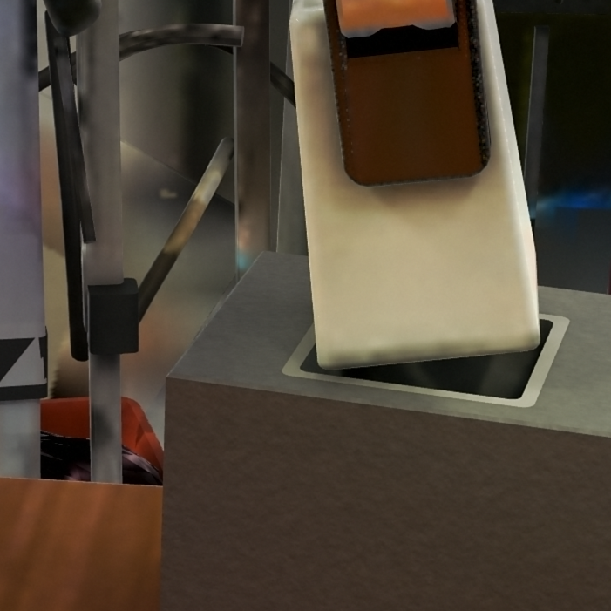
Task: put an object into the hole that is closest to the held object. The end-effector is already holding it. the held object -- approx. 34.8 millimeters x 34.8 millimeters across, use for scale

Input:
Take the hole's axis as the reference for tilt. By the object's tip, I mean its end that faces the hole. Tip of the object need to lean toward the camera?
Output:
Yes

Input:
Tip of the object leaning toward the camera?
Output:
No

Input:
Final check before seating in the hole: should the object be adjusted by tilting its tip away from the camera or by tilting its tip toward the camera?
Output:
It should be adjusted by tilting its tip 5° toward the camera.

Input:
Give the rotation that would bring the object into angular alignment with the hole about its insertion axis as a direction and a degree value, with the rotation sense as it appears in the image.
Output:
clockwise 10 deg

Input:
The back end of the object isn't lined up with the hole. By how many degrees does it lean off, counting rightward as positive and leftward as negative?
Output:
-10°

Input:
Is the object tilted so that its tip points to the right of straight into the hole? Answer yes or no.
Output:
yes

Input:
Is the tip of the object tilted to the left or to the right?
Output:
The tip is tilted to the right.
